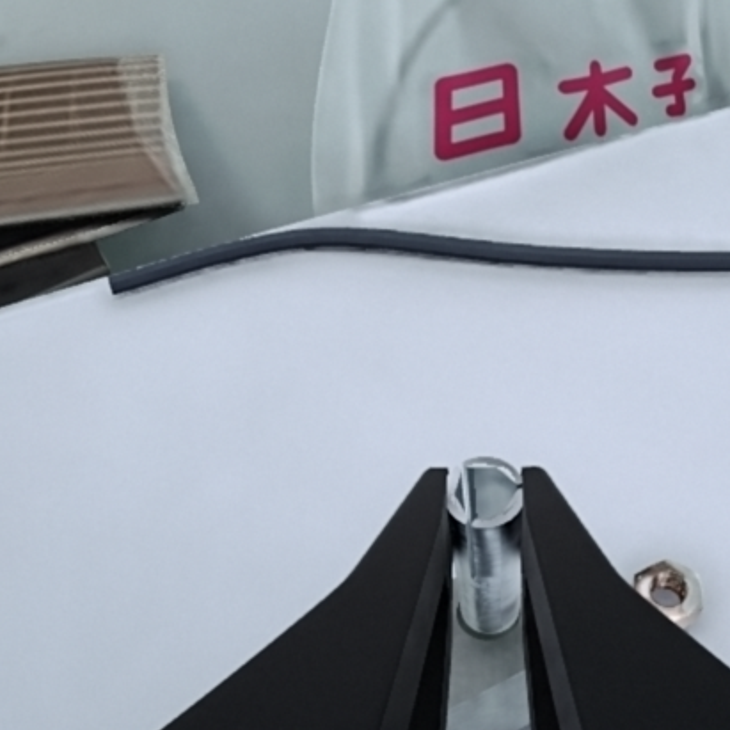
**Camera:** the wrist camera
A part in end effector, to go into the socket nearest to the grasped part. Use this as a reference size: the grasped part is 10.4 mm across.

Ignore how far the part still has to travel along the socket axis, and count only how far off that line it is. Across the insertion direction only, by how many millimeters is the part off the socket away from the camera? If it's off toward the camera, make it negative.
-3 mm
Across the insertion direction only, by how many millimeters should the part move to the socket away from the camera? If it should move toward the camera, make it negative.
+3 mm
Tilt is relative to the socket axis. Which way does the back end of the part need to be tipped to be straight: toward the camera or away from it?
The back end needs to be tipped away from the camera.
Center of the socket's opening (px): [488, 613]
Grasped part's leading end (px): [490, 606]
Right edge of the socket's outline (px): [519, 612]
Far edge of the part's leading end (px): [489, 580]
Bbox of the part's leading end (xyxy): [460, 580, 519, 633]
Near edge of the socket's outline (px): [488, 640]
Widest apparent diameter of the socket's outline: 63 px
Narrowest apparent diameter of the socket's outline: 54 px
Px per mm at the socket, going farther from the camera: 4.5
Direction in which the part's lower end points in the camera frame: [0.02, 0.74, 0.68]
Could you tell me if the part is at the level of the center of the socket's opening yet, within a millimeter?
No
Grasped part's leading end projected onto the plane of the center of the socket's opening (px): [490, 624]
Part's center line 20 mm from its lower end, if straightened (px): [489, 549]
